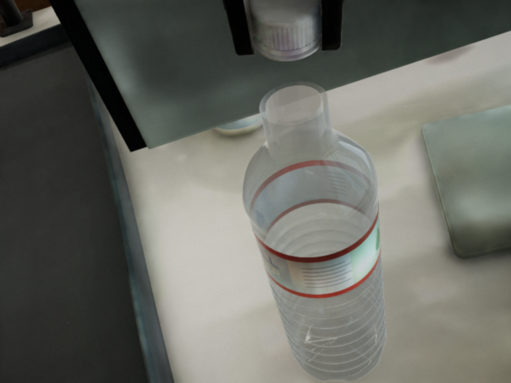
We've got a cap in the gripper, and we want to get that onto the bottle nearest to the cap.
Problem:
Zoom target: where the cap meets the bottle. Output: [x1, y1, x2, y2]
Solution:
[210, 10, 400, 200]
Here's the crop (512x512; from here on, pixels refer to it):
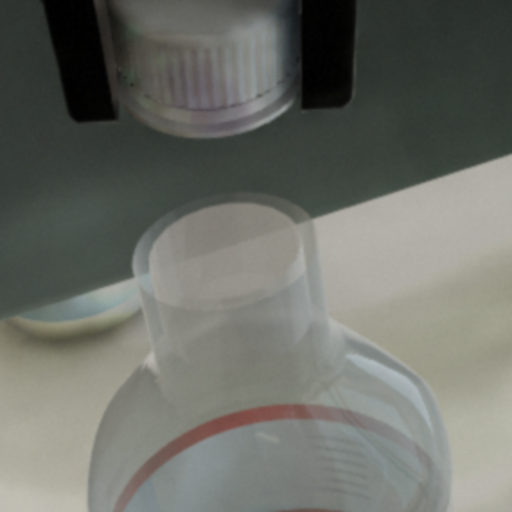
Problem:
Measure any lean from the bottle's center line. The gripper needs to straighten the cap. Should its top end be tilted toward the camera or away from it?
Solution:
away
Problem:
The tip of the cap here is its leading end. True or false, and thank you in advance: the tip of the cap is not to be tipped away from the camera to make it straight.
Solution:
True
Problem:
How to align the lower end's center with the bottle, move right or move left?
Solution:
Left
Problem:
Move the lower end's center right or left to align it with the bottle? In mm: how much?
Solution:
Left, 3 mm
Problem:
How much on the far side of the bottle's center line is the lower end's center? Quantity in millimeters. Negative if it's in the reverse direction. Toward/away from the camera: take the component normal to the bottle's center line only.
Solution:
7
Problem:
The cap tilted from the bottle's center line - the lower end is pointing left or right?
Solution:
Left
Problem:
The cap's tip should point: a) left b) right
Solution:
b
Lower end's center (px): (210, 65)
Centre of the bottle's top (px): (224, 249)
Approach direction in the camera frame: [0.20, 0.68, 0.71]
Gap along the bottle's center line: 25 mm
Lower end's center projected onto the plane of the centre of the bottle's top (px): (237, 216)
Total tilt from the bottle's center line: 14°
